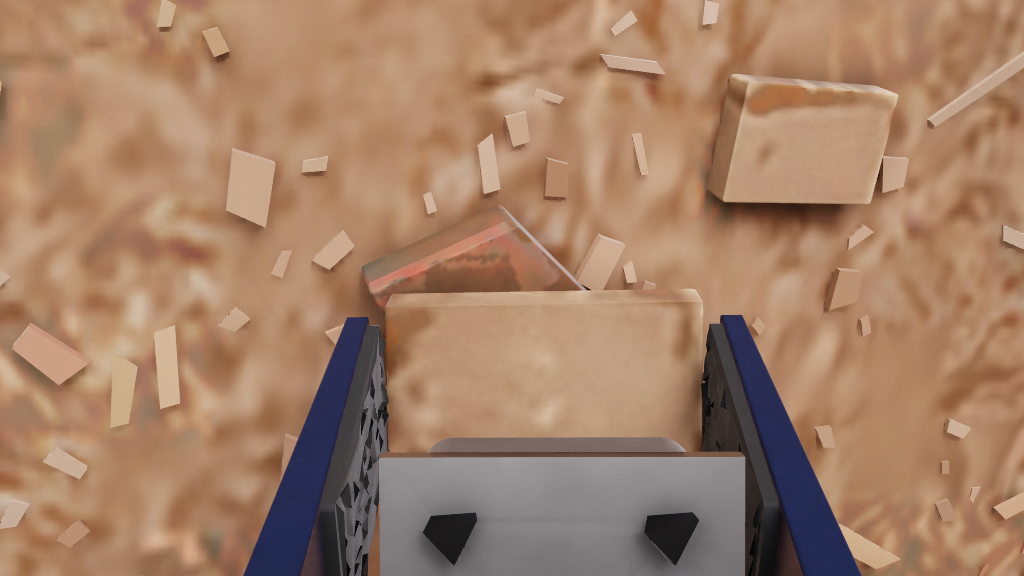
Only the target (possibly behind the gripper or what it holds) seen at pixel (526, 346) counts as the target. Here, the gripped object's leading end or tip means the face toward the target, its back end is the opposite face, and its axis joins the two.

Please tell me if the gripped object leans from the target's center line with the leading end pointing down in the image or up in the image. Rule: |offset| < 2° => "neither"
down
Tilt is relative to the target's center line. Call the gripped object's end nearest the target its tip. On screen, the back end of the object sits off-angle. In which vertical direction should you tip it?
Down
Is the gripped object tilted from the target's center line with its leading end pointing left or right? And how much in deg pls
right, 15°
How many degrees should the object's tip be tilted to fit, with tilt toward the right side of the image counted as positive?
-15°
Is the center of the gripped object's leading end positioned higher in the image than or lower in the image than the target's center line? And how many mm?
lower, 0.6 mm
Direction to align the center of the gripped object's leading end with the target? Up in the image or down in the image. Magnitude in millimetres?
up, 0.6 mm
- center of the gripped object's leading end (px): [543, 382]
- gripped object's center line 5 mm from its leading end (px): [543, 392]
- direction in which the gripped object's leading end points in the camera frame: [0.01, -0.25, 0.97]
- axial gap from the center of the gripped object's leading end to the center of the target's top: 14.3 mm
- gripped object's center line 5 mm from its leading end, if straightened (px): [551, 395]
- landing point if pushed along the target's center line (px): [523, 349]
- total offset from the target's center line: 0.9 mm
